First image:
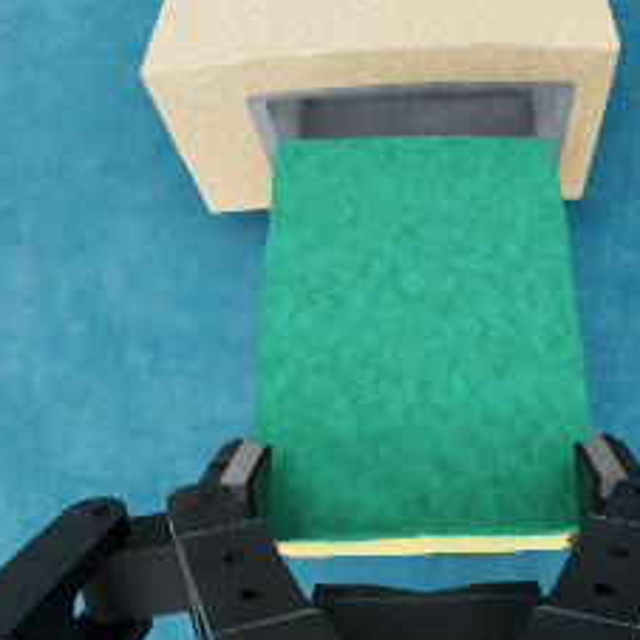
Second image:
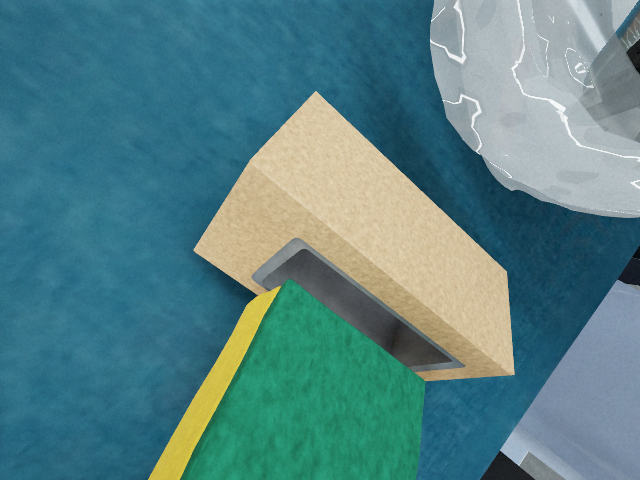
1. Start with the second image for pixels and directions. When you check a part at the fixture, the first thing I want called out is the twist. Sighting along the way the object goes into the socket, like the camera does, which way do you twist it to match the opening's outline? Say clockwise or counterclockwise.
counterclockwise

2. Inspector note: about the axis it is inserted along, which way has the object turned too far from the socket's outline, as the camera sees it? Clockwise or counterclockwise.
clockwise

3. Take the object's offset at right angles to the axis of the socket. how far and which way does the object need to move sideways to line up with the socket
3.9 mm right

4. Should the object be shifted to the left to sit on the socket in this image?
No

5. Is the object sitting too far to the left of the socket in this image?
Yes

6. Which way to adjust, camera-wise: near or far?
Near.

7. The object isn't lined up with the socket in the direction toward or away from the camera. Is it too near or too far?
Too far
